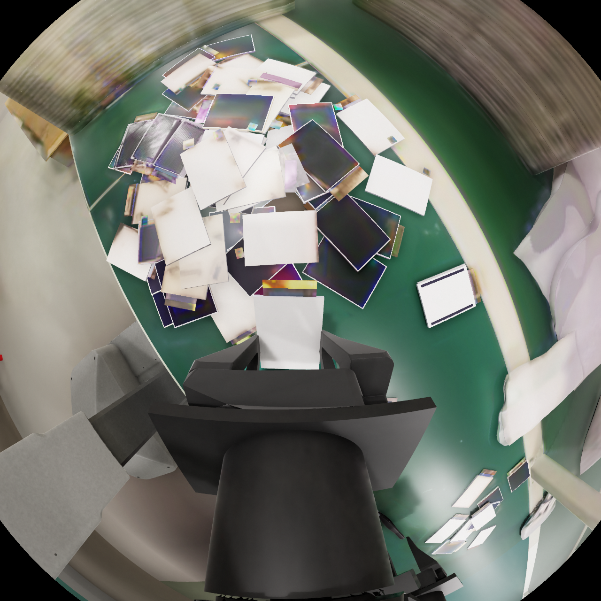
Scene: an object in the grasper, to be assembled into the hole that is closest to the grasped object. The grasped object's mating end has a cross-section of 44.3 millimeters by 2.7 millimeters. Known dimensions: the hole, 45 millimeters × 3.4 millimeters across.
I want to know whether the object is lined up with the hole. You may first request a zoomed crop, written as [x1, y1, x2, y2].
[190, 260, 340, 410]
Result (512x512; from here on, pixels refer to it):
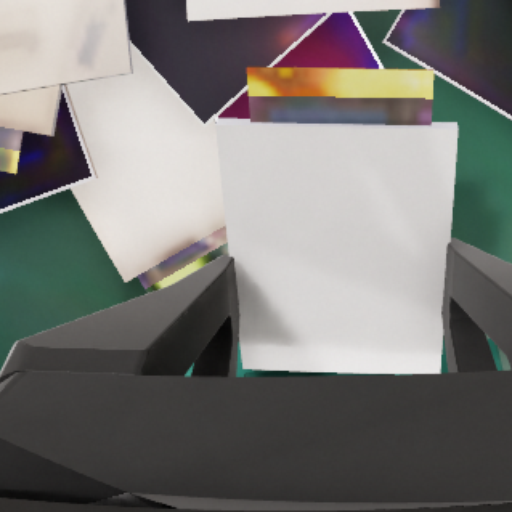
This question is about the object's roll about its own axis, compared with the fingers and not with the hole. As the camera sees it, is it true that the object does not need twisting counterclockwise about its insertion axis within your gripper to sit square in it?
No
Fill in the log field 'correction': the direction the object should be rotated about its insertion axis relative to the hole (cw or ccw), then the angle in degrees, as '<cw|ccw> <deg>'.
ccw 2
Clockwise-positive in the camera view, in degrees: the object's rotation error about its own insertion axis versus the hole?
2°
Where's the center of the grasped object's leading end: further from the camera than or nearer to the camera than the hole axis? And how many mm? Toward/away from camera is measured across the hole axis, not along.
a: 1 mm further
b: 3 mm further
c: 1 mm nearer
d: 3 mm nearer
d
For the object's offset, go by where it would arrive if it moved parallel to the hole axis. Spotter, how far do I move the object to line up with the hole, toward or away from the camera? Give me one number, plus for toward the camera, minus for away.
-3 mm
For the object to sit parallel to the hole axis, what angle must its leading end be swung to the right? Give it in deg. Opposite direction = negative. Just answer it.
1
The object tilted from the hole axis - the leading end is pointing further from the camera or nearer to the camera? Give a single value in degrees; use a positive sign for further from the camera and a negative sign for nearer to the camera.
11
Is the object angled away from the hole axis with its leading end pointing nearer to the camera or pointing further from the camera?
Further
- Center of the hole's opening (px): (341, 376)
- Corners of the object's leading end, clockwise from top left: (246, 360), (437, 367), (437, 375), (245, 369)
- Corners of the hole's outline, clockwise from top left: (245, 372), (439, 371), (440, 379), (243, 380)
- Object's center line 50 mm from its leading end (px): (339, 184)
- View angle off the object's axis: 44°
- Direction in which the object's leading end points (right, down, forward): [-0.02, 0.86, 0.52]
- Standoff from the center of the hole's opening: 4 mm
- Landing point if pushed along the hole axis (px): (341, 383)
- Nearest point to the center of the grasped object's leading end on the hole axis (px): (341, 362)
